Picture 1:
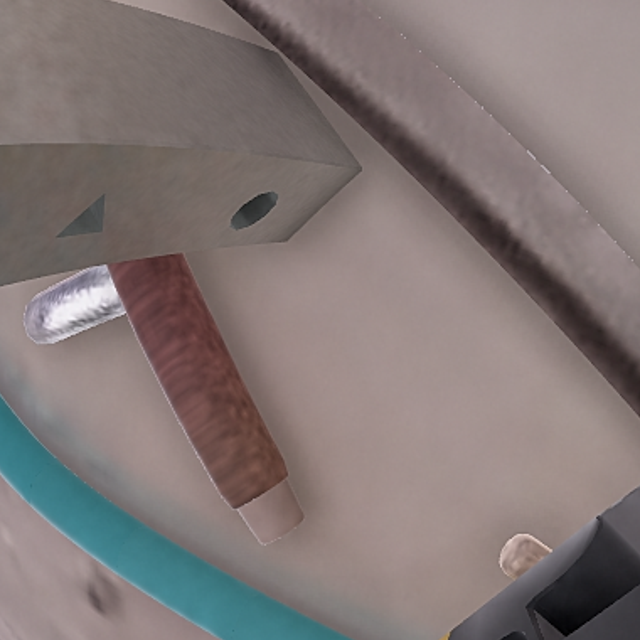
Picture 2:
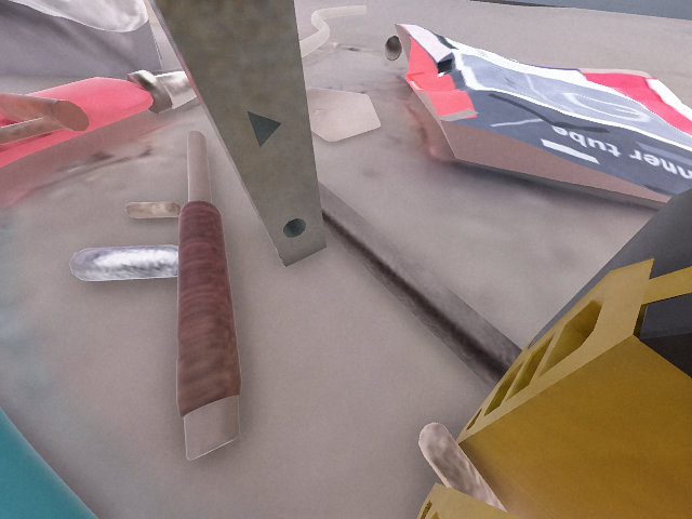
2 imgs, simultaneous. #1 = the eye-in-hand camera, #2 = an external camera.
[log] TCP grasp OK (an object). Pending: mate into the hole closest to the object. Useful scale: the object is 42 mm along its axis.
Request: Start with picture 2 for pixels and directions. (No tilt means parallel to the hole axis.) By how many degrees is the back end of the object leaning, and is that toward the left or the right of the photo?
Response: 3°, toward the right.
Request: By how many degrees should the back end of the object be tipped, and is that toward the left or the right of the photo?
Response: 3°, toward the left.
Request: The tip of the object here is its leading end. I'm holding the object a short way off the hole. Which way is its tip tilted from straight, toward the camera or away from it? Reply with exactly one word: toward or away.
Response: toward
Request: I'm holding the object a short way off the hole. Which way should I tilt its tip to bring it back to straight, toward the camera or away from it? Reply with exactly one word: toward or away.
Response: away
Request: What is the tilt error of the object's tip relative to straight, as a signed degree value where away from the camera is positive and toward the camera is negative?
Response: -23°
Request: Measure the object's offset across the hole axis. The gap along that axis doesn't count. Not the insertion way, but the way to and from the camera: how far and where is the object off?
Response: 2.6 mm too far from the camera
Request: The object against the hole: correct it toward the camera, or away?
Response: toward the camera
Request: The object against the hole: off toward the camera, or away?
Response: away
